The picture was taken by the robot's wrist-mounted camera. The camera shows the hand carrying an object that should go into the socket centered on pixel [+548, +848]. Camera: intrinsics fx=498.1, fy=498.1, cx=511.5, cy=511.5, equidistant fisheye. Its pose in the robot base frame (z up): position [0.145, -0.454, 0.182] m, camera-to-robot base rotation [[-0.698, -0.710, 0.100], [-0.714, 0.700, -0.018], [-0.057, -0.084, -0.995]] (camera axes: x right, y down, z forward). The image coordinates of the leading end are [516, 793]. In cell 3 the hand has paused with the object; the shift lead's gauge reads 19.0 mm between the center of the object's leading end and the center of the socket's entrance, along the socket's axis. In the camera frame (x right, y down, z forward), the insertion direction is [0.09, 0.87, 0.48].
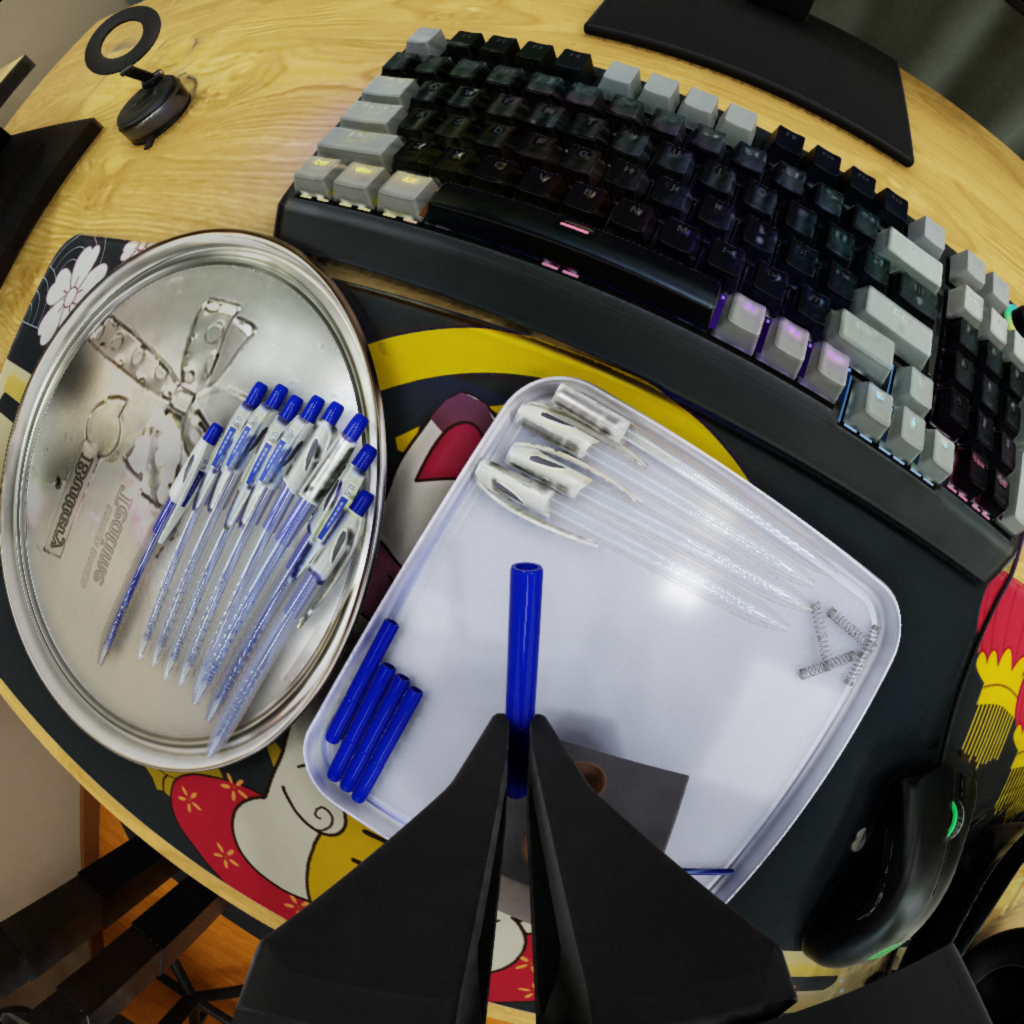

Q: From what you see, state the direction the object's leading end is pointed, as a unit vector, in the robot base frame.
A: [-0.65, 0.71, -0.27]

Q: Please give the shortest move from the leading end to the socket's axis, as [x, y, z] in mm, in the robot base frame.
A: [-7.3, -2.5, 5.8]

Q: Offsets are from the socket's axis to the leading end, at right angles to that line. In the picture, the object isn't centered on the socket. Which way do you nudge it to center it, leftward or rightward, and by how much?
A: Rightward, 5.9 mm

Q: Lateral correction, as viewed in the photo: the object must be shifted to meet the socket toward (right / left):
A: Right

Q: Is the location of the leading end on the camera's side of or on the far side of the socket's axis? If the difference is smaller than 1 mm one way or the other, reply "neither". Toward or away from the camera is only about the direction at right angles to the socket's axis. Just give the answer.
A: Far side

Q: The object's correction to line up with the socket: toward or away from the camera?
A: Toward

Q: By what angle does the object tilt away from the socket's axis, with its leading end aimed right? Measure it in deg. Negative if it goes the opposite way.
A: -8

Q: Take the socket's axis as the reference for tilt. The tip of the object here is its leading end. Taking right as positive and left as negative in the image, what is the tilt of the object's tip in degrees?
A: -8°

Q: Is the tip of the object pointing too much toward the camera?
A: Yes

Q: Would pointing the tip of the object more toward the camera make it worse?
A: Yes
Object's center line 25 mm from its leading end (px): [520, 707]
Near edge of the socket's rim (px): [551, 869]
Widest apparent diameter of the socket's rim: 48 px
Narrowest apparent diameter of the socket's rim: 41 px
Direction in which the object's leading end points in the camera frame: [-0.03, 0.98, 0.19]
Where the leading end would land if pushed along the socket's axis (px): [521, 826]
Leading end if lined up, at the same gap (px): [545, 817]
